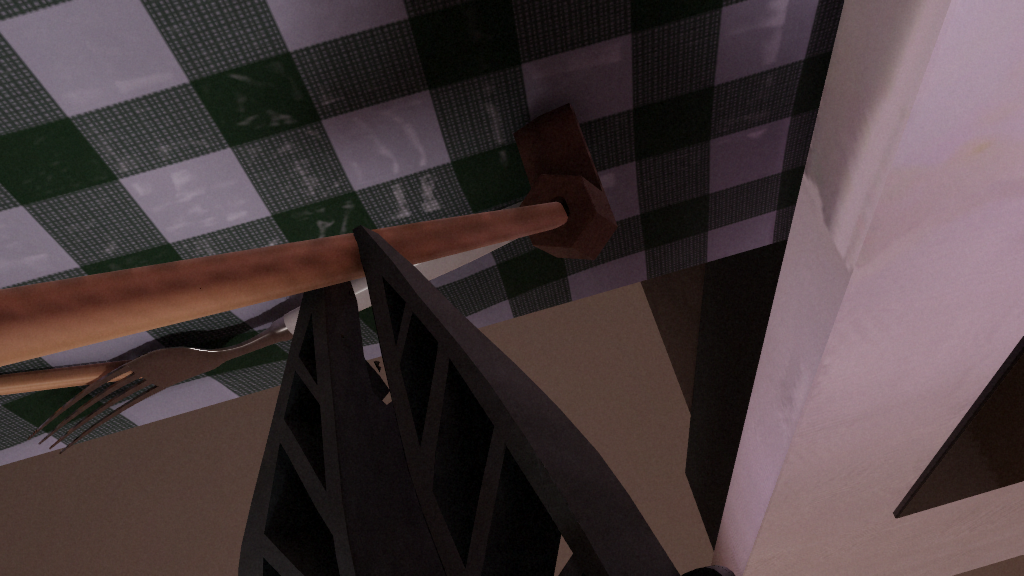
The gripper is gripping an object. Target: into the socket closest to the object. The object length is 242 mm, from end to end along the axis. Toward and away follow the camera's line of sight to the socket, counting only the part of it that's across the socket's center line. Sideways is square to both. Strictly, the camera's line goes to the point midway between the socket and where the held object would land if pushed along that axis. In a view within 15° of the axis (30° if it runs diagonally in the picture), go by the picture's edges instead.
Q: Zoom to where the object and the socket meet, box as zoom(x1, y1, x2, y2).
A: zoom(490, 160, 620, 290)
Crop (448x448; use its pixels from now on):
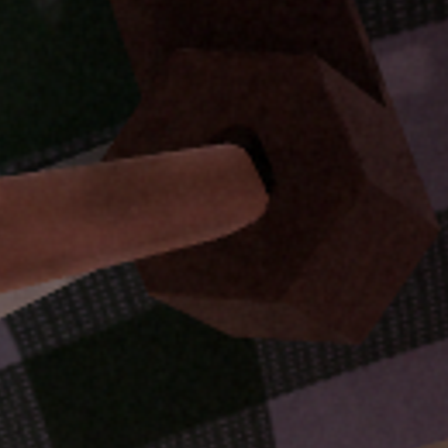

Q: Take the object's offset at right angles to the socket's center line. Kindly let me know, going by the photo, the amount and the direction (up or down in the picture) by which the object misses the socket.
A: Down, 1 mm

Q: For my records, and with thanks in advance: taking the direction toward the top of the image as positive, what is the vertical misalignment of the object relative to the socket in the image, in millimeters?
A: -1 mm

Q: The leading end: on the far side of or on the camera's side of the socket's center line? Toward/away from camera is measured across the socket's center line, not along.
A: camera's side

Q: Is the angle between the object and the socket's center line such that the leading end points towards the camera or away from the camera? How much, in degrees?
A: 13° away

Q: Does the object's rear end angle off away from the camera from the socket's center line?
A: no

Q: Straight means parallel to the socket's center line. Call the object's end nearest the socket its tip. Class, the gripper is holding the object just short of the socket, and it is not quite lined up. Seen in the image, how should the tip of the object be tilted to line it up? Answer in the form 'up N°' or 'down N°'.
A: down 9°

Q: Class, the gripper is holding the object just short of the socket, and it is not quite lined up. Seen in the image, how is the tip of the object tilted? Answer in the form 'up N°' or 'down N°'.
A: up 9°
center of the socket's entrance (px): x=227, y=173
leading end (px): x=225, y=190
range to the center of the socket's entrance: 26.7 cm
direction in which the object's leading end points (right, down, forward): [0.28, -0.12, 0.95]
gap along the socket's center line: 1.1 cm
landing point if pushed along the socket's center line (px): x=274, y=220
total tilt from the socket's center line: 16°
